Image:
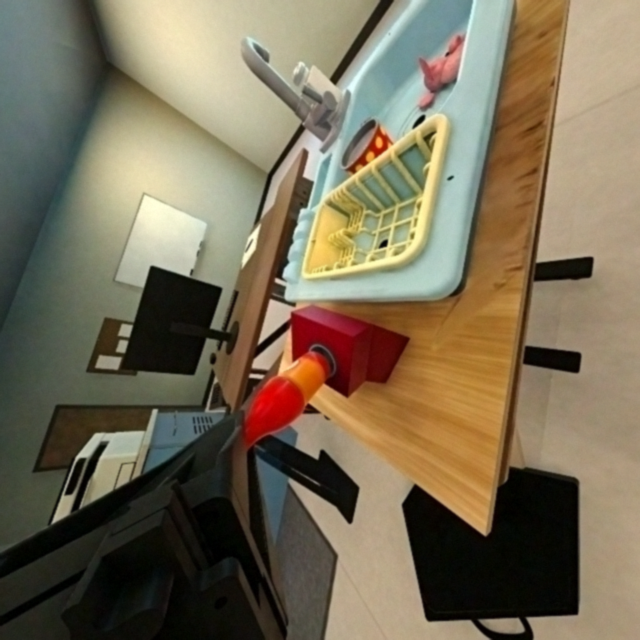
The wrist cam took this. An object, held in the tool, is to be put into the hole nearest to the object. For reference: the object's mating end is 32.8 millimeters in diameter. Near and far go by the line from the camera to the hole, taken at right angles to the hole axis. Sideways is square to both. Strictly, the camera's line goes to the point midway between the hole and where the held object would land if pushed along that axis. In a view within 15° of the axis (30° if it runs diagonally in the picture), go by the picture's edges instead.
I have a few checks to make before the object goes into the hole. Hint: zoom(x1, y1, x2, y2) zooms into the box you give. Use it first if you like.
zoom(200, 310, 370, 480)
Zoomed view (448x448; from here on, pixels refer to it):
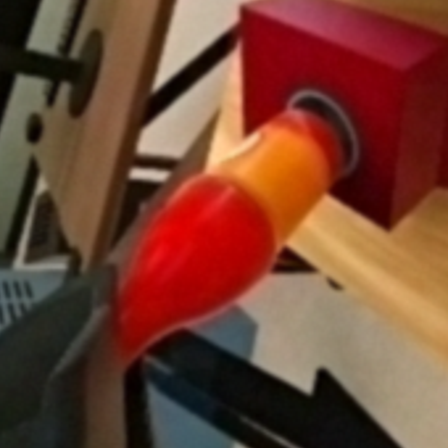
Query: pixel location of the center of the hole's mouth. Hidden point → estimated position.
(319, 135)
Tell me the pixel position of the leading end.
(308, 145)
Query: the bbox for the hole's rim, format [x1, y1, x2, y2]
[289, 95, 353, 174]
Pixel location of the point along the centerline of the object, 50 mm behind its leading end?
(230, 222)
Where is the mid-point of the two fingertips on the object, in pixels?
(101, 308)
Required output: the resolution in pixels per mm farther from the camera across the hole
1.6
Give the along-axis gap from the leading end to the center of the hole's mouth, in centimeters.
1.0 cm
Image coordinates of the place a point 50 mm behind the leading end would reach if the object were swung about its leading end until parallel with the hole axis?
(199, 215)
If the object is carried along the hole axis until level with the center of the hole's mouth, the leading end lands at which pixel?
(324, 134)
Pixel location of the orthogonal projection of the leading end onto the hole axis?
(303, 145)
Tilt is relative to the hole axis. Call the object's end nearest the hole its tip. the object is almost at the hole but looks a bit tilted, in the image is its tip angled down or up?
its tip is angled up.
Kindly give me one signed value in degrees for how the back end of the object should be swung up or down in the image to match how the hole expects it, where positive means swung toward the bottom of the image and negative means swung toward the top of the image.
-7.8°
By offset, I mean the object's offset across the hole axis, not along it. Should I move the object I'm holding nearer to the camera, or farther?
I should move it farther.
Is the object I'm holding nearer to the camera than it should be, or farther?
It's nearer than it should be.
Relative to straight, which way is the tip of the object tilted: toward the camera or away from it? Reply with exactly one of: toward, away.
away
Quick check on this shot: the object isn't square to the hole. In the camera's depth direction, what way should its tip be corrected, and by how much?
Toward the camera, 13.6°
